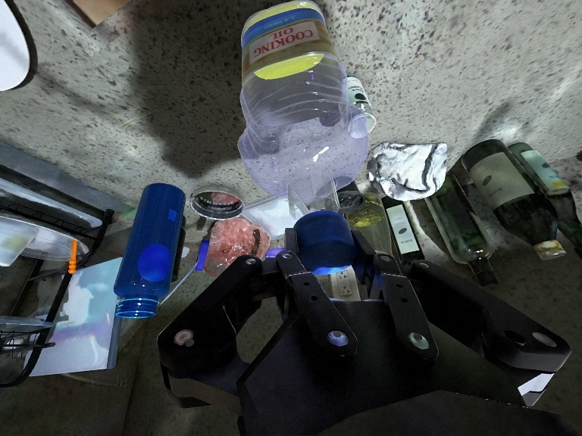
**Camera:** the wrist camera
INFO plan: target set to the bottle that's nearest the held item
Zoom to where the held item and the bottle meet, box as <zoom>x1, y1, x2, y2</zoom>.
<zoom>260, 160, 380, 280</zoom>
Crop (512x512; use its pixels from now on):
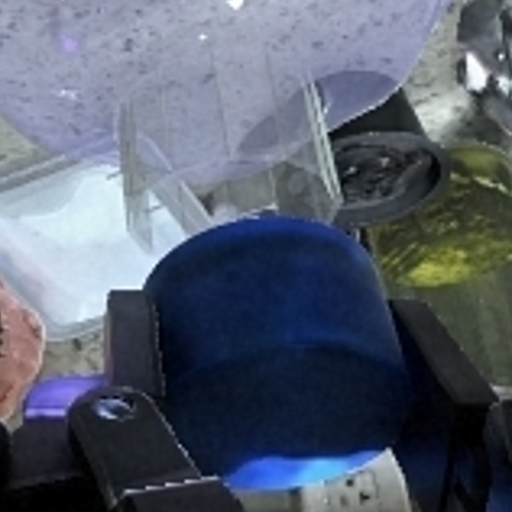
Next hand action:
Tilt the held item's rear end 12° away from the camera, pivoting on its leading end. Shift the held item 2.0 mm left and 12.7 mm towards the camera. Then slide it straight on.
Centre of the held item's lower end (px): (257, 296)
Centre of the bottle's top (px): (233, 217)
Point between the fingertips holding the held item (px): (260, 341)
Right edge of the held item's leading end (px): (378, 277)
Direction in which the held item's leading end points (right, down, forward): [-0.05, -0.74, 0.67]
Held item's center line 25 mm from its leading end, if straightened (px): (279, 432)
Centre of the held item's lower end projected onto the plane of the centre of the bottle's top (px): (250, 252)
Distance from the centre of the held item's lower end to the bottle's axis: 12.9 mm
